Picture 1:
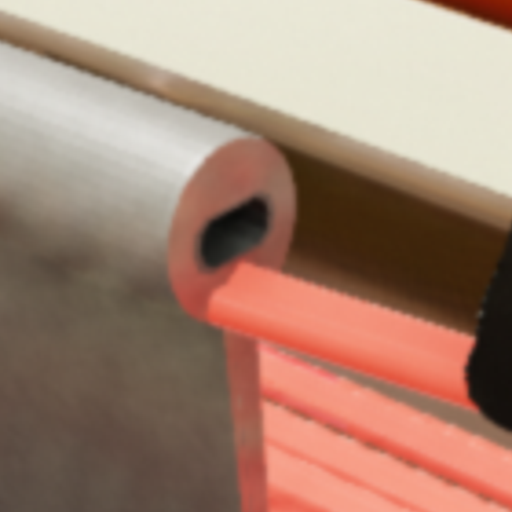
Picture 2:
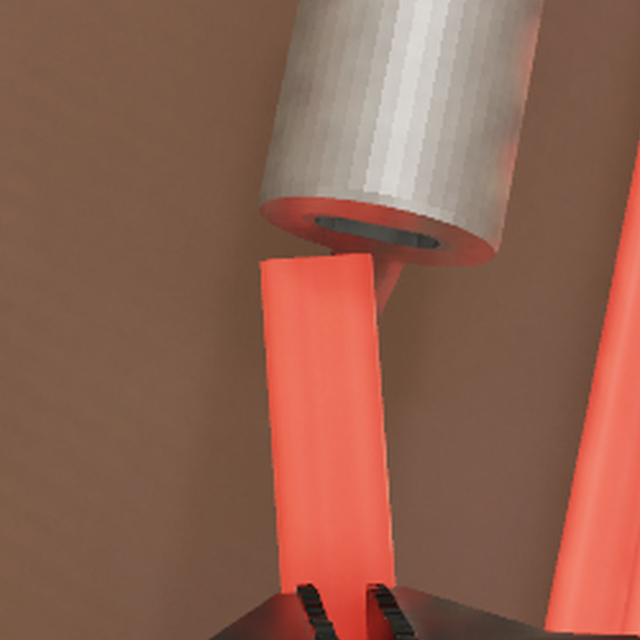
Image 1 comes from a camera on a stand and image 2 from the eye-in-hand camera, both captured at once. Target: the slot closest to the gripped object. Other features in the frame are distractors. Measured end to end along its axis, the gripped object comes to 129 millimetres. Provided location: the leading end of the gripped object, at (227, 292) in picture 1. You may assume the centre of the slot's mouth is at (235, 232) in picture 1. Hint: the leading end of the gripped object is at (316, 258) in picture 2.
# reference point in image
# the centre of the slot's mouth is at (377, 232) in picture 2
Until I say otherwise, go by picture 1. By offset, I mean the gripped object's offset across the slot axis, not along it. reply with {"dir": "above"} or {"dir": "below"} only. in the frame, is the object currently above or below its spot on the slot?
{"dir": "below"}
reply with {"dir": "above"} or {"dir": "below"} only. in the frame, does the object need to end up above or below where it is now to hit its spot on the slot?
{"dir": "above"}
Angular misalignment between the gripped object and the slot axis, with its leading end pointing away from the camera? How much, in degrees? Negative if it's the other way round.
-16
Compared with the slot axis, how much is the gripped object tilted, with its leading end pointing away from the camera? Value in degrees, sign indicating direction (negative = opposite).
-16
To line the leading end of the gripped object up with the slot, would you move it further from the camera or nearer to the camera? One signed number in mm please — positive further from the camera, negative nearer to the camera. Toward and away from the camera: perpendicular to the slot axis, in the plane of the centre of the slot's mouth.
1
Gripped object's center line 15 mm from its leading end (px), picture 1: (421, 356)
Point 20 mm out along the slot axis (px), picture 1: (466, 323)
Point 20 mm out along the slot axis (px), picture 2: (311, 573)
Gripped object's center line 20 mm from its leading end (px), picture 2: (339, 605)
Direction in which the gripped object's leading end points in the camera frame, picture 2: [-0.07, -0.97, 0.22]
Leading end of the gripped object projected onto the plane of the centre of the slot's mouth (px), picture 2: (321, 232)
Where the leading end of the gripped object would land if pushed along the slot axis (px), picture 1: (210, 285)
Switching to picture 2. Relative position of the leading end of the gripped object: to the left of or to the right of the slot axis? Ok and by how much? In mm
Left, 3 mm
